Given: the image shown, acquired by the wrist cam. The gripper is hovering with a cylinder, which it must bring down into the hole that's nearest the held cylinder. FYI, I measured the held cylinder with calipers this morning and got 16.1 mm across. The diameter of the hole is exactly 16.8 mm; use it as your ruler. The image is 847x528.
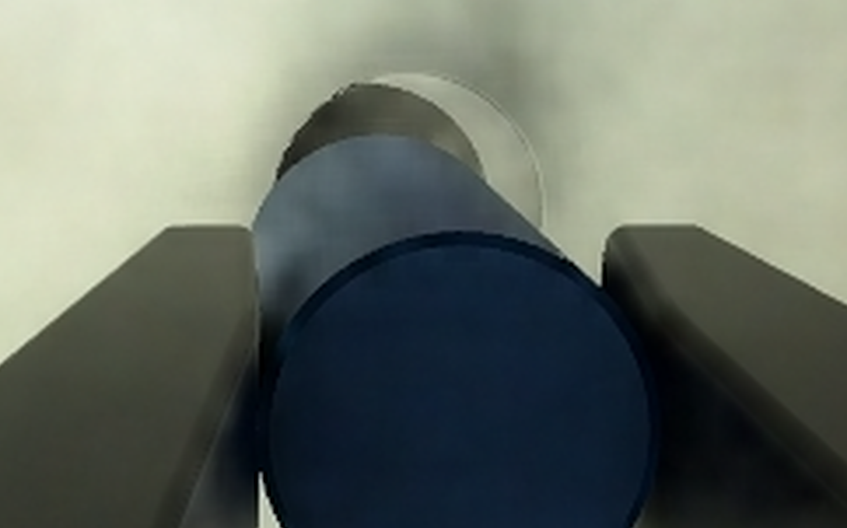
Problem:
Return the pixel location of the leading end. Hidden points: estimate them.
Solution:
(379, 269)

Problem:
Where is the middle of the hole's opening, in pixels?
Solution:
(408, 209)

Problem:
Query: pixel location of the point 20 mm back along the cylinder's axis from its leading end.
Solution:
(404, 321)

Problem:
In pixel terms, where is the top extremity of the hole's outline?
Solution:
(408, 72)

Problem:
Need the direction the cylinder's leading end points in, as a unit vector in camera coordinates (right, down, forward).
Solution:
[0.00, -0.13, 0.99]

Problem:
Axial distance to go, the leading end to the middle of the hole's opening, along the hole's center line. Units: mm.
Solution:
Unclear when looking along the axis: about 0 to 16 mm. A look from the side would help.

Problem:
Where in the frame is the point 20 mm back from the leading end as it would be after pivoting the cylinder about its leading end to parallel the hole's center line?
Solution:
(453, 281)

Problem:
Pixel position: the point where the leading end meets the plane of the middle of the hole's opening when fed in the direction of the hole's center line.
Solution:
(360, 266)

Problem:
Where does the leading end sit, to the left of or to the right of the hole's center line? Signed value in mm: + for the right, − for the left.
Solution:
-3.0

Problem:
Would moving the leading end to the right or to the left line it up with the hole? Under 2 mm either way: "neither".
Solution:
Right

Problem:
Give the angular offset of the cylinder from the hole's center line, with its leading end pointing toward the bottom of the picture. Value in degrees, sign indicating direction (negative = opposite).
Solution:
-6

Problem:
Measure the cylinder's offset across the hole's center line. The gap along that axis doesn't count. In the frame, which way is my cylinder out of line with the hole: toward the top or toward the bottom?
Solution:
bottom
